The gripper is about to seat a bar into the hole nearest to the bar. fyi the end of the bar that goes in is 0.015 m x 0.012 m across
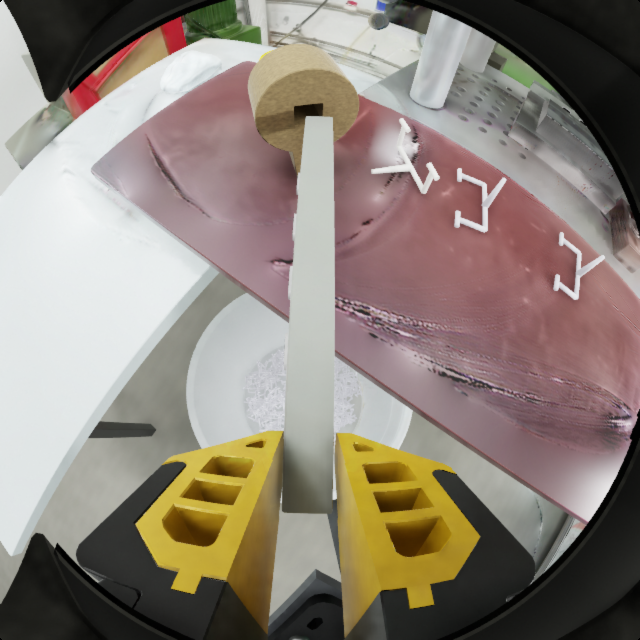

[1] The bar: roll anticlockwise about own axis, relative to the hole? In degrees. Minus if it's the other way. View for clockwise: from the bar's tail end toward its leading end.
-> 0.0

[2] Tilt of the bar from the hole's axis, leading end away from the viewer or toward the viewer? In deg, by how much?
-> 8.6° away

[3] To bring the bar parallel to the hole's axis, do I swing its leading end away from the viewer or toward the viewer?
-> toward

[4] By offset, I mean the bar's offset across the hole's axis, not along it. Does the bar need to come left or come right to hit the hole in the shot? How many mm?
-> Left, 3.0 mm

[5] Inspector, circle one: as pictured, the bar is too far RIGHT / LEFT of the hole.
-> Right

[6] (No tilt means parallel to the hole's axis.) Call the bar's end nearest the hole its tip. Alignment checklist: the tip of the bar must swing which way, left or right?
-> left

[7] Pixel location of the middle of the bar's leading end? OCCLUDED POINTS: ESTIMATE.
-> (318, 124)

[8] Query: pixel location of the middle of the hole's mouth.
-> (308, 114)

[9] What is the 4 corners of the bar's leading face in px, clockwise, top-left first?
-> (305, 115), (332, 116), (331, 133), (305, 132)

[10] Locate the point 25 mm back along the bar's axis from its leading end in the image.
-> (317, 149)

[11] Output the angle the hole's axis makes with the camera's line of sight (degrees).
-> 36.1

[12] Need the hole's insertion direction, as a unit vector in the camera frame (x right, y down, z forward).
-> [-0.25, -0.92, 0.29]

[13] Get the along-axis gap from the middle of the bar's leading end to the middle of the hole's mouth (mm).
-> 13.0

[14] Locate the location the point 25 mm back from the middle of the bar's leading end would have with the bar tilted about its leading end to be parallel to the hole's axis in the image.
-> (331, 150)

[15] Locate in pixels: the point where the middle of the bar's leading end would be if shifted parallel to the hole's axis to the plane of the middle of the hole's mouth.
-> (313, 112)

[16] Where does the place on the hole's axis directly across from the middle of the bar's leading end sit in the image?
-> (313, 125)

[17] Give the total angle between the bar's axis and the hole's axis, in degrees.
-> 16.1
